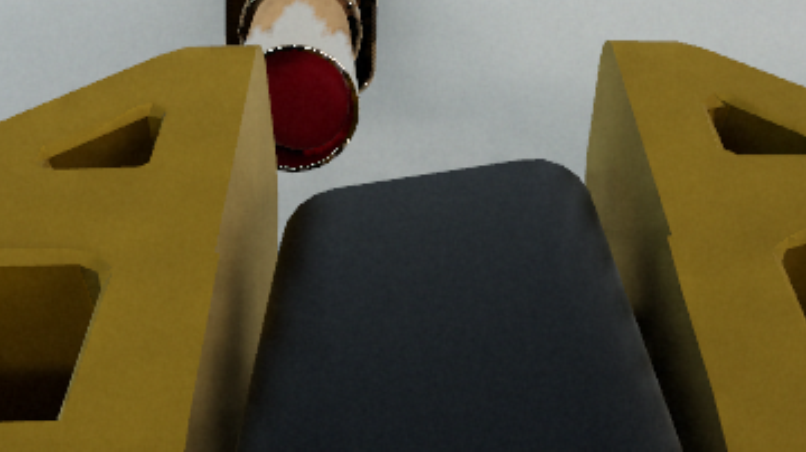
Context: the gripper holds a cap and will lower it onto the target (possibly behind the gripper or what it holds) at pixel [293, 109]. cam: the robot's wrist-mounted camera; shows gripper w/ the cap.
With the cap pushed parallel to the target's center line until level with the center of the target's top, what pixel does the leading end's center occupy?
(409, 154)
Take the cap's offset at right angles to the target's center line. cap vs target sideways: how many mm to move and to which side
8.0 mm, left
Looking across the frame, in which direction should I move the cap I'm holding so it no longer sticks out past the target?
To the left.
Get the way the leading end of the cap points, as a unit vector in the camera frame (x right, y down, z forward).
[-0.04, -0.27, 0.96]
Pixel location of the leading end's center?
(452, 317)
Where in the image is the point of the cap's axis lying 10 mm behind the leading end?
(460, 431)
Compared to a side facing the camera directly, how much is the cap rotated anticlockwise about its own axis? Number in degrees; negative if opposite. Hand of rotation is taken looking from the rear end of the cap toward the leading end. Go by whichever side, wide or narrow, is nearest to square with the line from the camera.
5
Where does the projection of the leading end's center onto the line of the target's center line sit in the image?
(280, 253)
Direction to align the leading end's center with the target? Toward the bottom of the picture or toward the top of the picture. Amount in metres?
up, 0.0034 m
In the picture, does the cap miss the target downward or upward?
It misses downward in the picture.
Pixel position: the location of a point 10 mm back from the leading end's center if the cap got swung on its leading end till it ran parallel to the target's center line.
(476, 409)
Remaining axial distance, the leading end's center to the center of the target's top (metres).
Can't tell exactly from nearly end-on: probably 0.0290 to 0.0400 m. A side view would settle it.
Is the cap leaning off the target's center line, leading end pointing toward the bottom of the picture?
no
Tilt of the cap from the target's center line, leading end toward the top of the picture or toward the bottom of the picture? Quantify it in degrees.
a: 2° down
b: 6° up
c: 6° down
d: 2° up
b
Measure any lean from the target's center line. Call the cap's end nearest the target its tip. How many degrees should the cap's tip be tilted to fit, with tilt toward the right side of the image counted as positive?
-4°
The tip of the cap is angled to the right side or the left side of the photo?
It is angled to the right side.
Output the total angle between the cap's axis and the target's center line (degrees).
7°
